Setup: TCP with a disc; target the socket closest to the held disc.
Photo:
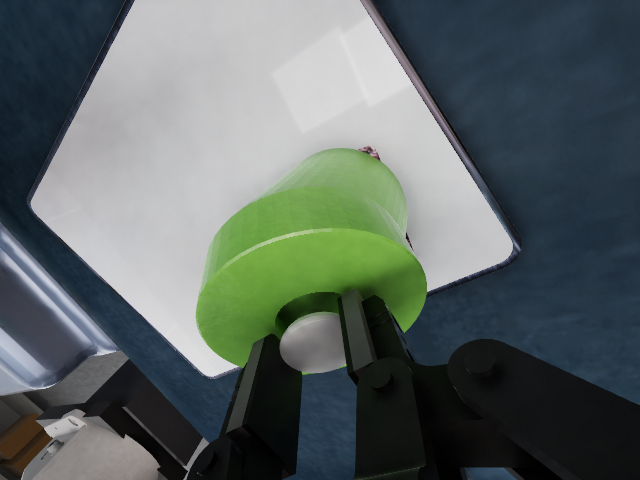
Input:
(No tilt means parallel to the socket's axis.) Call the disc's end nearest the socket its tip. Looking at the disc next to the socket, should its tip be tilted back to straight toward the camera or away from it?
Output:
Its tip should be tilted back toward the camera.
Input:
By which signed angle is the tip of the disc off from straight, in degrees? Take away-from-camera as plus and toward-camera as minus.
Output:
+9°
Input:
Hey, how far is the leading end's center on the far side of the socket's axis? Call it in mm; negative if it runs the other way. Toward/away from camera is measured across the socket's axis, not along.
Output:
0
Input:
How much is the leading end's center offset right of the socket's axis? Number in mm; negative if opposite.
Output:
0
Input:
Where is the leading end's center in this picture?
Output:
(318, 327)
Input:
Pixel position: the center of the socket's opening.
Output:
(317, 319)
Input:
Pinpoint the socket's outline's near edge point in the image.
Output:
(312, 292)
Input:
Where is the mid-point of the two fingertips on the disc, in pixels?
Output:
(318, 345)
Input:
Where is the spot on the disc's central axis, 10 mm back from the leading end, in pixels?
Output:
(321, 349)
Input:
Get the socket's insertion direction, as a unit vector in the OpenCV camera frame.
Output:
[-0.16, -0.64, 0.75]
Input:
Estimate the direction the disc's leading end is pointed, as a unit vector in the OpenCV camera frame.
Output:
[-0.13, -0.51, 0.85]
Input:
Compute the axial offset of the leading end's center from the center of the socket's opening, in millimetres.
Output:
4 mm
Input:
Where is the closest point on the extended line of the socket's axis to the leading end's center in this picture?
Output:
(318, 327)
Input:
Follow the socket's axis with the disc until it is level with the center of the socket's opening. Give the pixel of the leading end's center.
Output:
(316, 319)
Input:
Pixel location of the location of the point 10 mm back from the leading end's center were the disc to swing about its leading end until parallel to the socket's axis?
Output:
(322, 352)
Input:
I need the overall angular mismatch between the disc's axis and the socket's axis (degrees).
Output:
9°
